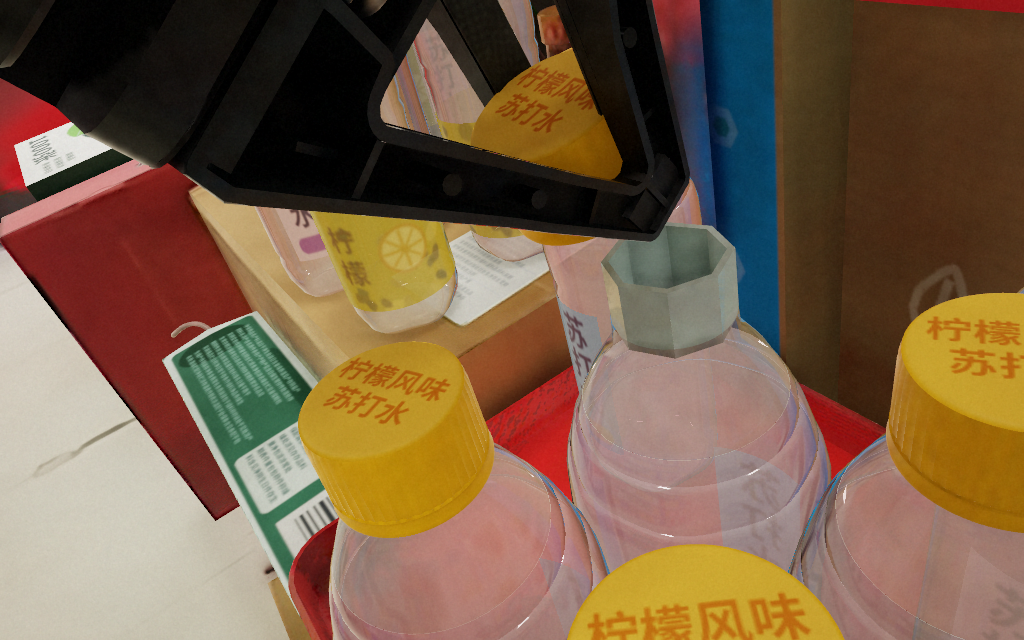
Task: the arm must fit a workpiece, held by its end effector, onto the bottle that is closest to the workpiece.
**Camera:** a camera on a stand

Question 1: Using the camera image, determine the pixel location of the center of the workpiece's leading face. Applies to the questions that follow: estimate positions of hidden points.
(589, 182)
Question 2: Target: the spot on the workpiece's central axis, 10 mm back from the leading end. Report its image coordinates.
(566, 141)
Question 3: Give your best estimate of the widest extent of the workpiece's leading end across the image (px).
173 px
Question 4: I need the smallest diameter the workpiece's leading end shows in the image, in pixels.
98 px
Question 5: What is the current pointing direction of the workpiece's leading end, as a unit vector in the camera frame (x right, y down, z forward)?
[0.47, 0.60, 0.65]
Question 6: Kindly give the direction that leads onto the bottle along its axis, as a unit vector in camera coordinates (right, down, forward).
[0.23, 0.79, 0.57]
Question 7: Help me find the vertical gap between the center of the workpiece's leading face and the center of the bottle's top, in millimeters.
18 mm
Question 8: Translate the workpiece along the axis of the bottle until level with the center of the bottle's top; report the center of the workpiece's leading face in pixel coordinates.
(604, 265)
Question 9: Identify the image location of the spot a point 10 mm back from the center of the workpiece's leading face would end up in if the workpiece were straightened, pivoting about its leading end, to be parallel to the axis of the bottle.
(579, 131)
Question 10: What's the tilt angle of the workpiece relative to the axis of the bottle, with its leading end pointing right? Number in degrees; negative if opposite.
14
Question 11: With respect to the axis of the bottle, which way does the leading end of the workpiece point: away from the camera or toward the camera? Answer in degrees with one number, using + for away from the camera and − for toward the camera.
11
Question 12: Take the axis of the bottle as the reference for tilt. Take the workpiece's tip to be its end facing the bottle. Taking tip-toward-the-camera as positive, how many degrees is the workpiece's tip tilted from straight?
-11 degrees
